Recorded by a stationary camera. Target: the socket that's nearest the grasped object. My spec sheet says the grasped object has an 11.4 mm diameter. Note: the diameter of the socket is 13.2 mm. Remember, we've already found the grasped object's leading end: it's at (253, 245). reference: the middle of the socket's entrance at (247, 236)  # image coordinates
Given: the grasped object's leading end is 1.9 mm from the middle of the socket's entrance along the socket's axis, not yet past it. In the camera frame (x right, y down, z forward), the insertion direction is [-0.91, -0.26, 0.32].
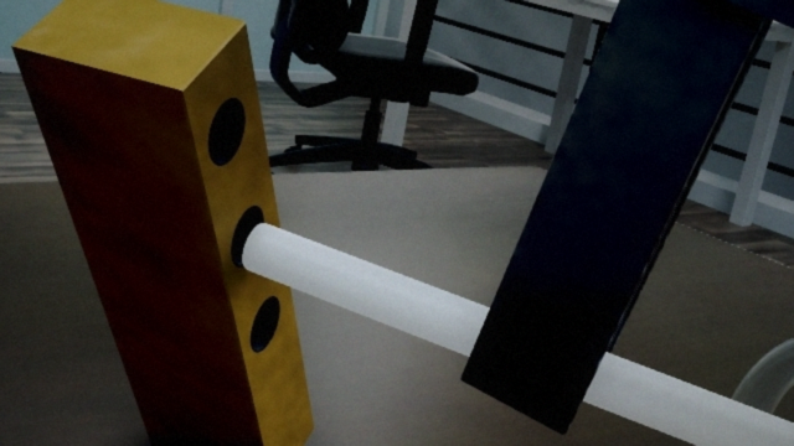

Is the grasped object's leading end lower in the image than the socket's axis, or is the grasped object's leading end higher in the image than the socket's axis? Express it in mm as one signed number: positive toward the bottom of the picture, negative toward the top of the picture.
1.6

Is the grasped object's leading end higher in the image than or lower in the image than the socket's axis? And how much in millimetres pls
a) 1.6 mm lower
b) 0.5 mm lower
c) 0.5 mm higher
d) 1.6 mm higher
a

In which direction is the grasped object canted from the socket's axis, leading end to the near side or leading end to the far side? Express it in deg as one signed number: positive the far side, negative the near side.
-1.5

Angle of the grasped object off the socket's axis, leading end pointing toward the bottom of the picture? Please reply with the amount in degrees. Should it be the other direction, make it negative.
-3.7

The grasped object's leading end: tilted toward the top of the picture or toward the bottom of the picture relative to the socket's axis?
up
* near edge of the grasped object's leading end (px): (243, 242)
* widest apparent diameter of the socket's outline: 58 px
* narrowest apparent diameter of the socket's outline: 26 px
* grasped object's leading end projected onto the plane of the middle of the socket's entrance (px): (246, 243)
